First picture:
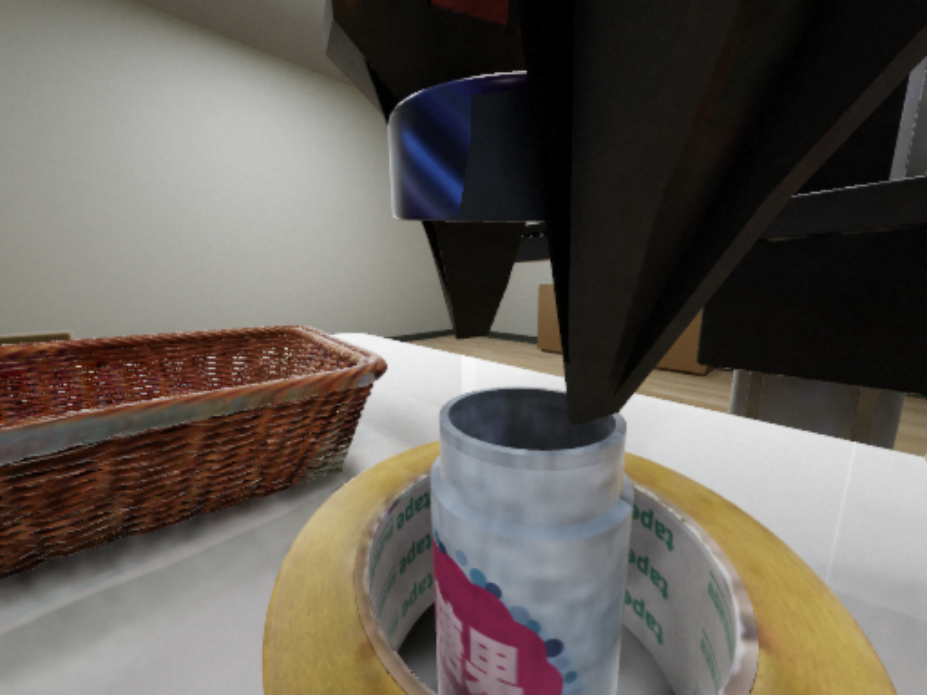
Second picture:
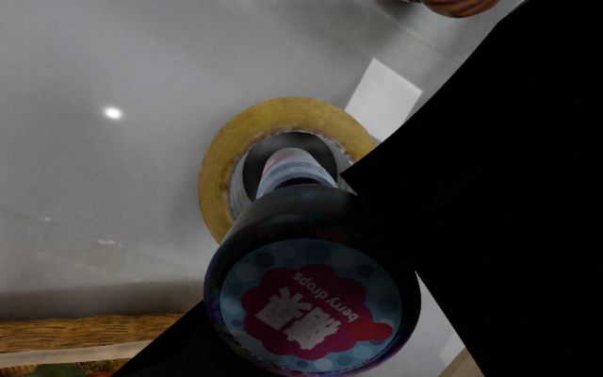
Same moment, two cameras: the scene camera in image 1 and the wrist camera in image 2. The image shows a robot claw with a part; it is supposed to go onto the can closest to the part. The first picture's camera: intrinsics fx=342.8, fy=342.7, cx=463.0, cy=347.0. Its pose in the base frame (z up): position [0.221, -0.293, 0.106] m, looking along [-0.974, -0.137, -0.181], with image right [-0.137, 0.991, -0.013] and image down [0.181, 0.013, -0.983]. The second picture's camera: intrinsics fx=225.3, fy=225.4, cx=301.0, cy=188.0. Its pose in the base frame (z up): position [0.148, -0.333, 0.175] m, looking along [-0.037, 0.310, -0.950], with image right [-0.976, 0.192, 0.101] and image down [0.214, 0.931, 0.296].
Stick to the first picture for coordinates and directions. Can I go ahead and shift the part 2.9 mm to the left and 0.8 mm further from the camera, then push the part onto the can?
No. That move goes the wrong way. Tilt the part's tail end 3° to the left and 10° further from the camera, pivoting on its leading end. Shift the part 2.9 mm to the right and 0.8 mm further from the camera. Then push it straight on.
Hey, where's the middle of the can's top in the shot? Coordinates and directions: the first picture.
(528, 412)
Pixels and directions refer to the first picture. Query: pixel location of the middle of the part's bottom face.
(518, 220)
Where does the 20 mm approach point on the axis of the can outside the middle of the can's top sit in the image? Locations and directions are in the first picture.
(530, 323)
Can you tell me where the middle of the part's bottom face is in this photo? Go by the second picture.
(310, 262)
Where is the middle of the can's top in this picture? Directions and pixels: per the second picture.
(301, 214)
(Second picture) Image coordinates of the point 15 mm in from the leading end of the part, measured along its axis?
(308, 306)
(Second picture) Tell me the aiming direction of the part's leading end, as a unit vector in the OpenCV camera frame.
[0.07, -0.37, 0.93]
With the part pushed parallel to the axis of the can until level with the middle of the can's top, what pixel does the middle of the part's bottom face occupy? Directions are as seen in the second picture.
(298, 209)
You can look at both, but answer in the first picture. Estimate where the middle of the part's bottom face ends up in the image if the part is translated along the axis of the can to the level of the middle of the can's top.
(515, 412)
